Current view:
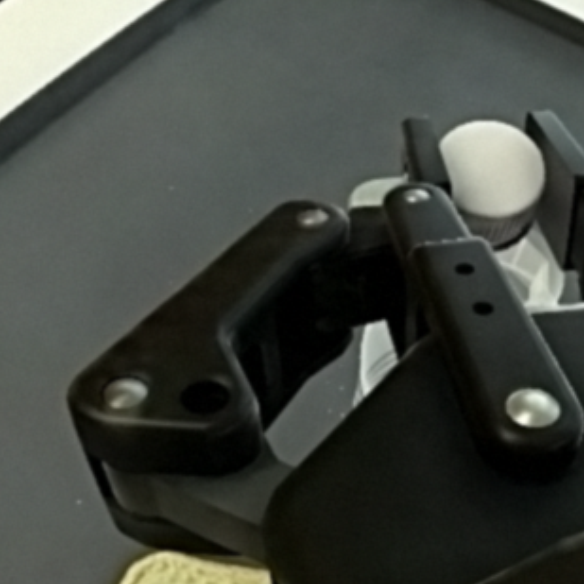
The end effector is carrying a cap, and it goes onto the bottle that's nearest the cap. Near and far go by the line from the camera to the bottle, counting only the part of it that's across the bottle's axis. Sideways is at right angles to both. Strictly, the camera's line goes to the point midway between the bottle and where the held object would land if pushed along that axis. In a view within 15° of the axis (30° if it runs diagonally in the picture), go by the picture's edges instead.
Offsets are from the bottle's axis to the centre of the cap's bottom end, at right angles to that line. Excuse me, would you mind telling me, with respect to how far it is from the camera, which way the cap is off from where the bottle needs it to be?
Too far from the camera

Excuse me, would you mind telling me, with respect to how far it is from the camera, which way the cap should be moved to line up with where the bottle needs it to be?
Nearer the camera

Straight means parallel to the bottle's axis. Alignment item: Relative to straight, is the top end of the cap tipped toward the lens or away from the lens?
The top end is tipped 8° toward the lens.
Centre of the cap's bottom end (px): (479, 202)
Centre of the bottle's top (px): (506, 271)
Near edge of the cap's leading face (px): (461, 250)
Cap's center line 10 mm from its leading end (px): (486, 180)
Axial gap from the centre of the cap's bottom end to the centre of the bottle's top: 4.9 mm
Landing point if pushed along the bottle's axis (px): (476, 214)
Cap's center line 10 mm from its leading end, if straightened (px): (487, 176)
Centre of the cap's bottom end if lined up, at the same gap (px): (511, 260)
